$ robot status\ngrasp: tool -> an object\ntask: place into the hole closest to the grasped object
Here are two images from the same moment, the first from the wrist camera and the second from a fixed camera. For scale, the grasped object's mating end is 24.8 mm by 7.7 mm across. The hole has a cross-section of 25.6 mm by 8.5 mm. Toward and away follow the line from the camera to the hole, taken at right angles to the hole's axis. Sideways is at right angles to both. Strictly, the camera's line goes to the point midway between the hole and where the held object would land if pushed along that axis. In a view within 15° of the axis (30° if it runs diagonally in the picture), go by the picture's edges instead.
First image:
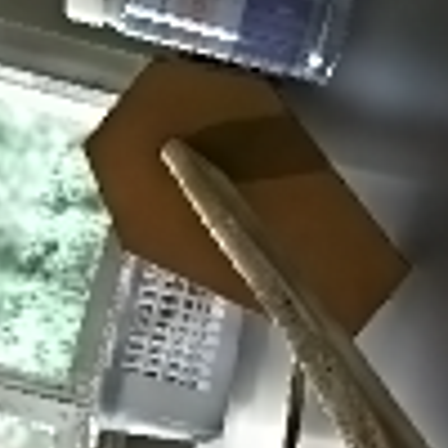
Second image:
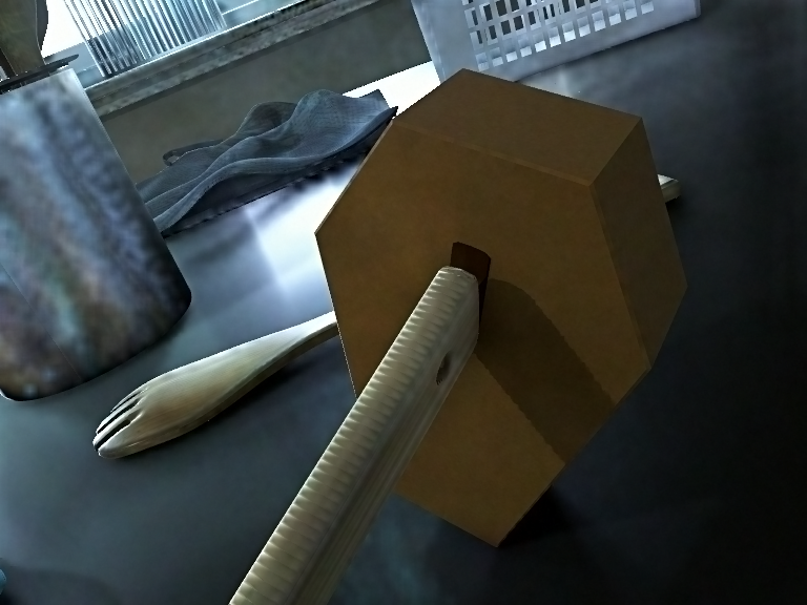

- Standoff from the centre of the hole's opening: 2.6 mm
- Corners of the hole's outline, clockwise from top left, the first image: (172, 132), (230, 179), (214, 198), (156, 151)
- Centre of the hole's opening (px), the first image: (193, 165)
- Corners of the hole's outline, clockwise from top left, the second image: (453, 239), (491, 253), (476, 347), (442, 332)
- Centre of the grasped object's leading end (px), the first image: (192, 161)
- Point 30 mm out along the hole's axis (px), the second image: (390, 386)
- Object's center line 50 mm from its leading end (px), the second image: (329, 510)
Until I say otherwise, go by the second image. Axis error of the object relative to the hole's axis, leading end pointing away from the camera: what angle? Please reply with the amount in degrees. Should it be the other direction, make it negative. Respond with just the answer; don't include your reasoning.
-13
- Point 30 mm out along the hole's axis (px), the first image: (191, 179)
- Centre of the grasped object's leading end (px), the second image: (465, 299)
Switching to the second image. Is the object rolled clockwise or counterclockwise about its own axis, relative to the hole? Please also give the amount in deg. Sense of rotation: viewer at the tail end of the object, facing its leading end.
Counterclockwise, 1 deg
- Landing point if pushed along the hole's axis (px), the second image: (471, 292)
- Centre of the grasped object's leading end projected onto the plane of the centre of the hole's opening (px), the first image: (192, 160)
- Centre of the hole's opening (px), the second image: (465, 295)
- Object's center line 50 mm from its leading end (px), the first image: (221, 211)
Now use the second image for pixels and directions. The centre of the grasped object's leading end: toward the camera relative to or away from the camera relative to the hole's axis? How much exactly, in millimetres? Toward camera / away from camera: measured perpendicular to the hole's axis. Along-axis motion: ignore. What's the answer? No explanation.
Toward, 1.8 mm
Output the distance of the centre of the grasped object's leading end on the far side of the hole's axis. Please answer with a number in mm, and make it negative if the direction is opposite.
-1.8
